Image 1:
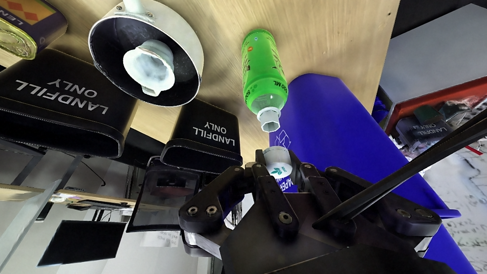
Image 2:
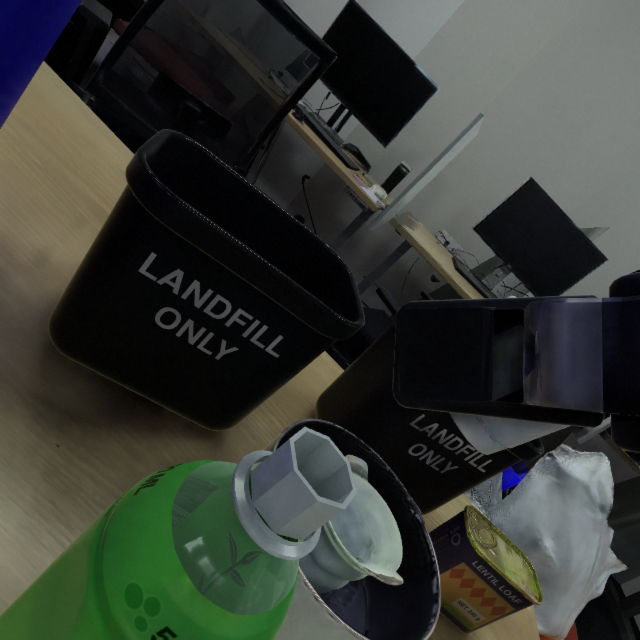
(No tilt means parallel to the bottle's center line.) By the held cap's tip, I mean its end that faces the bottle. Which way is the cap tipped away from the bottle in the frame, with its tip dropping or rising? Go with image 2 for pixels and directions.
rising
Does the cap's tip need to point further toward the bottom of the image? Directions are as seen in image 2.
Yes
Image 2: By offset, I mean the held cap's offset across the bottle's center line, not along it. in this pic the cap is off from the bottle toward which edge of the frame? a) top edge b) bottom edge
b
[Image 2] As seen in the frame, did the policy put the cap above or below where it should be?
Below
